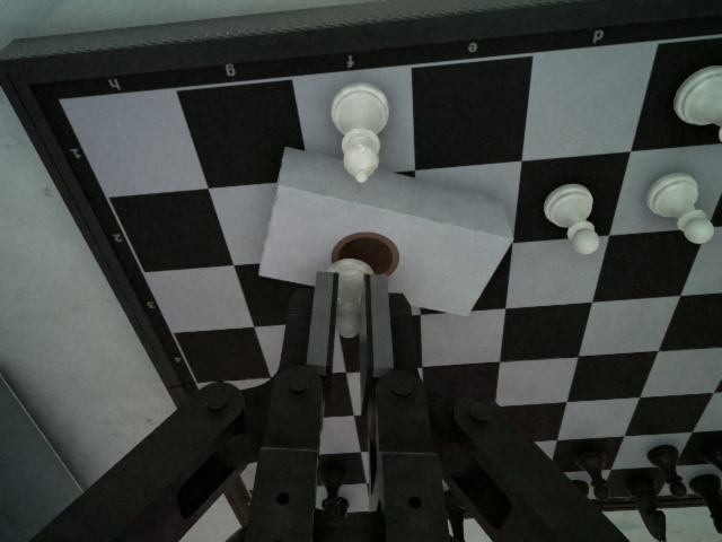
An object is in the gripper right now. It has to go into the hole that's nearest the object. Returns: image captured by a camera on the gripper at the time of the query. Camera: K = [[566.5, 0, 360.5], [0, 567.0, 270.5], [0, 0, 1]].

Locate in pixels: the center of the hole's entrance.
[365, 258]

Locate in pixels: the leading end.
[350, 275]

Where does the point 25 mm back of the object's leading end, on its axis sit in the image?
[348, 332]

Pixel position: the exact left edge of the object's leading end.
[325, 275]

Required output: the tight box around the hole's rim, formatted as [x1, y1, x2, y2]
[337, 237, 392, 278]

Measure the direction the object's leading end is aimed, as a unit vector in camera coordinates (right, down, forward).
[0.01, -0.67, 0.75]

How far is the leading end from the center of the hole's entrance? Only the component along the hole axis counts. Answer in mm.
2.5 mm

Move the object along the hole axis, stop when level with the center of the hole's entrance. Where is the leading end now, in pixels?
[350, 270]

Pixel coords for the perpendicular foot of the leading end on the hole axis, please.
[365, 263]

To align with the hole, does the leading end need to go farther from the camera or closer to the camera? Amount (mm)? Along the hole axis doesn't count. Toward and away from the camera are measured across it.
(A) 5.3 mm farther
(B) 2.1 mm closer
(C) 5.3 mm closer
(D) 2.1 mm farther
C

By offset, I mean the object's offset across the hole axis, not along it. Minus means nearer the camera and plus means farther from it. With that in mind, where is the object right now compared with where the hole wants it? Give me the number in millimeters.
+5.3 mm

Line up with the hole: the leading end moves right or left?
right

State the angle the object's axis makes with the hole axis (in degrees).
1°
